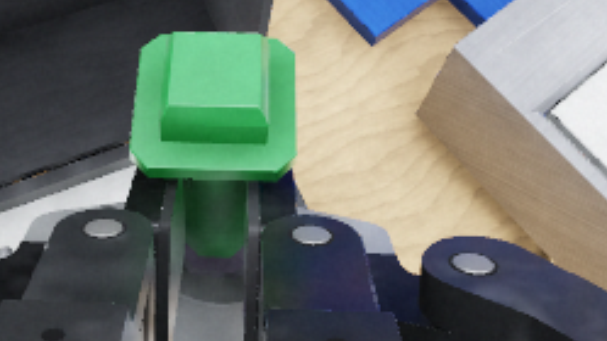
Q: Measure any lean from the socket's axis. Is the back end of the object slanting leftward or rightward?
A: It slants leftward.

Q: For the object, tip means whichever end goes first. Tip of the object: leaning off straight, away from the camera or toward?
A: Away

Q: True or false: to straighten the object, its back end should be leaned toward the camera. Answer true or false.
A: false

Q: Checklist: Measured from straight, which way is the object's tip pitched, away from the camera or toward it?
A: The tip is pitched 11° away from the camera.
